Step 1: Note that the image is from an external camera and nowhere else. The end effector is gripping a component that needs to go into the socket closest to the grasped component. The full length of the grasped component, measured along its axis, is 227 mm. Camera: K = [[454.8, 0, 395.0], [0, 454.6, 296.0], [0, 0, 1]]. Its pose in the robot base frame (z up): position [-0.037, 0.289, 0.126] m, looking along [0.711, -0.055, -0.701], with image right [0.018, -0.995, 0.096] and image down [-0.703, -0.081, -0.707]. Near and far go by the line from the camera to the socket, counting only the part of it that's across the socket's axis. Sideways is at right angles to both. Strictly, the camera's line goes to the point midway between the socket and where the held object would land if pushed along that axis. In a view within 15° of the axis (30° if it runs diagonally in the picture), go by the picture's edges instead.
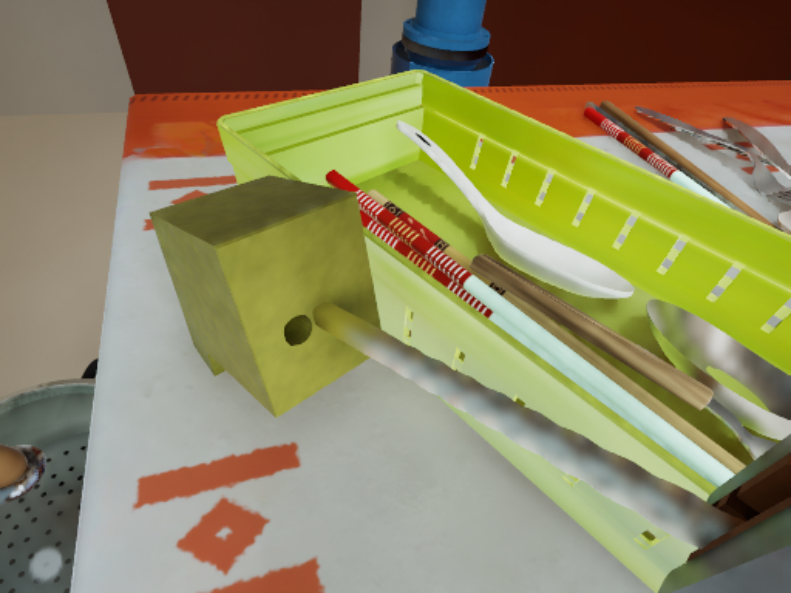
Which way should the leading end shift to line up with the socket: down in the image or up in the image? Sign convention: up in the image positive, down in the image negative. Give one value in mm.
-6.1
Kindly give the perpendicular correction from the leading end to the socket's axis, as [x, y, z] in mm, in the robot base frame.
[-4.8, 3.9, -1.9]
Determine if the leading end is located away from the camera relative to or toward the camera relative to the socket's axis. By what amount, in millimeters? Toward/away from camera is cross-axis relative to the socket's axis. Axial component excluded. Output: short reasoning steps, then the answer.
Leading end at (321, 313), socket at (298, 330)
Gap along the axis ≈ 1.4 mm
Pushed straight in, it lands at (317, 311)
Its miss has a component of 6.8 px away from the camera
Scale that way ≈ 3.42 px/mm
Offset = 6.8 / 3.42 = 2.0 mm
So: Away, 2.0 mm
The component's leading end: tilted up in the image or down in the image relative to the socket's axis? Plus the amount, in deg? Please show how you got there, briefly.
Leading end at (321, 313)
50 mm back along its center line: (497, 411)
If it were straight, that would be at (497, 409)
The difference has a component of 1.6 px down in the image
At about 6.38 px/mm, that's 1.6 / 6.38 = 0.3 mm
Its tail end leans asin(0.3 / 50) = 0° that way
So: 0°
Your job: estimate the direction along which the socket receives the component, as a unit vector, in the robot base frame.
[0.68, 0.65, -0.35]
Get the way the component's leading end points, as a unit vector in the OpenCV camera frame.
[-0.67, -0.29, 0.69]
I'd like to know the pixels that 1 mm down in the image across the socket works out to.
4.4
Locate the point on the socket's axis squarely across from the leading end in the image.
(301, 332)
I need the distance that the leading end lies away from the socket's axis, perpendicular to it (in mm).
6.5 mm
